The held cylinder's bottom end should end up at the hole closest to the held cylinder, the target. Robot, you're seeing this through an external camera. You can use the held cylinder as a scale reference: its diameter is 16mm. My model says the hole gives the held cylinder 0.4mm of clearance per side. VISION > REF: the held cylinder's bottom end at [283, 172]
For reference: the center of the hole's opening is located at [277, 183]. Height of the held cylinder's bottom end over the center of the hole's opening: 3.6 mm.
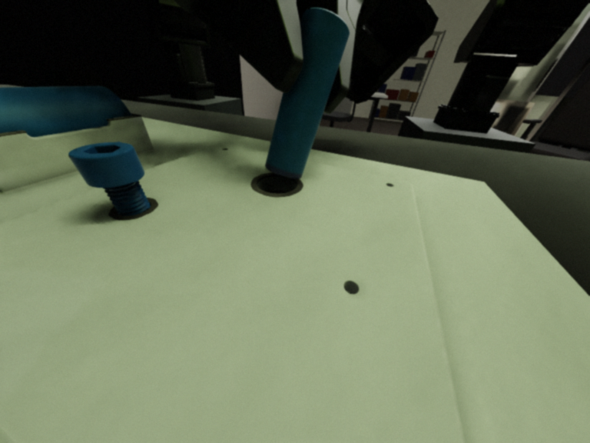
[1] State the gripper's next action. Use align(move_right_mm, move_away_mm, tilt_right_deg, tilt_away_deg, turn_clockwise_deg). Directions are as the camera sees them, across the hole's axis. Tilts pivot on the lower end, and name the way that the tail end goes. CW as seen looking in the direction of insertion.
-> align(-2.5, -3.1, -15, -12, 0)

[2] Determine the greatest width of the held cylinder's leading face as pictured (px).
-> 38 px

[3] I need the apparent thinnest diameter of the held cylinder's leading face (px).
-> 7 px

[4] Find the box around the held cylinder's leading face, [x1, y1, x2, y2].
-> [264, 165, 301, 179]

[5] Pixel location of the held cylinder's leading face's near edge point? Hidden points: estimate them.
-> [284, 177]

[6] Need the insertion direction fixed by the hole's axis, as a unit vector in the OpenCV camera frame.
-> [-0.06, 0.79, 0.61]

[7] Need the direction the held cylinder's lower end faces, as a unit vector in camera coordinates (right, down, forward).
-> [-0.31, 0.87, 0.40]

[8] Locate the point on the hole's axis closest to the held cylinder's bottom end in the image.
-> [277, 175]

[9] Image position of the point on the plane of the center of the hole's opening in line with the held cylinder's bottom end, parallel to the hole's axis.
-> [283, 180]

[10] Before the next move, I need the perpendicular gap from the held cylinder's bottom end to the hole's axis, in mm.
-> 4.0 mm
